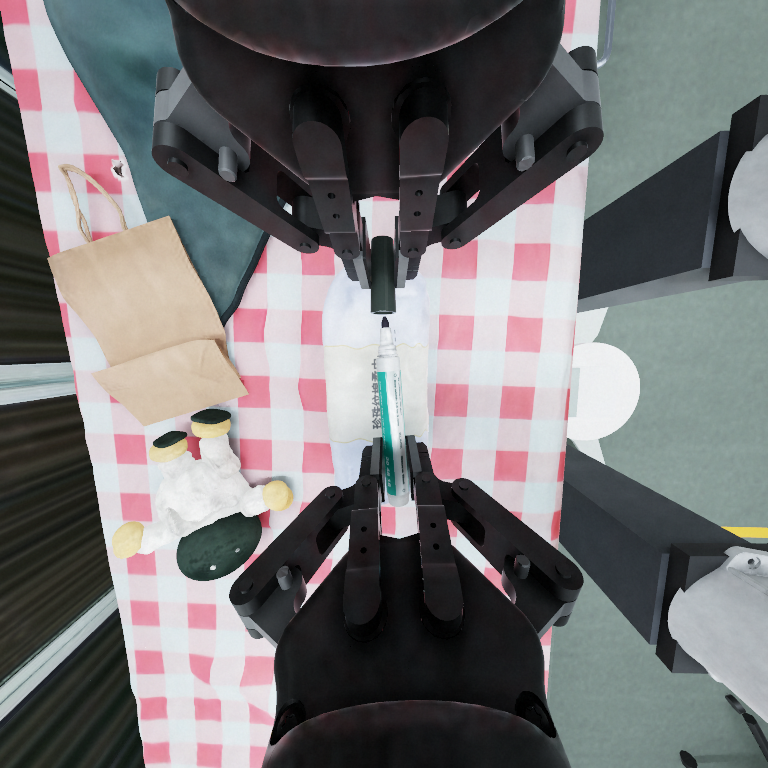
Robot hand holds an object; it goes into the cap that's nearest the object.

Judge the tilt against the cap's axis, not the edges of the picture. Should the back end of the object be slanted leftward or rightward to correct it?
It should be slanted leftward.
